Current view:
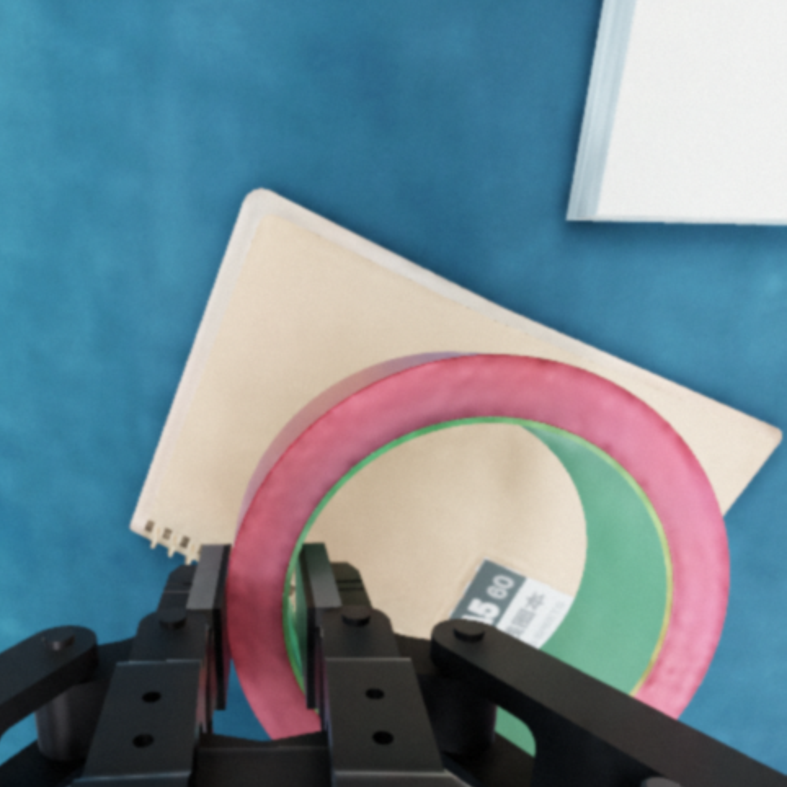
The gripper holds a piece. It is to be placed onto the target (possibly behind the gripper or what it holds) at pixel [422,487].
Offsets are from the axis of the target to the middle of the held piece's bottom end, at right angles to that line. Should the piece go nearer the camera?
No

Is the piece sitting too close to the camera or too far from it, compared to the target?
Too close

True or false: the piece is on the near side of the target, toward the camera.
True

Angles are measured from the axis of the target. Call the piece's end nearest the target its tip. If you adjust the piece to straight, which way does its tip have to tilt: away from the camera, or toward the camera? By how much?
Toward the camera, 5 degrees

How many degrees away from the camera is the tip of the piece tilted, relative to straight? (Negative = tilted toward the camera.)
5°

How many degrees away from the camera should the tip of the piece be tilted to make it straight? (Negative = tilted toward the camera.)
-5°

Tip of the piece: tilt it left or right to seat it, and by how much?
Right by 11°

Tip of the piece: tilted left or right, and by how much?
Left by 11°

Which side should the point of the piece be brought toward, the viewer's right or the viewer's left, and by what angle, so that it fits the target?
The viewer's right, 11°
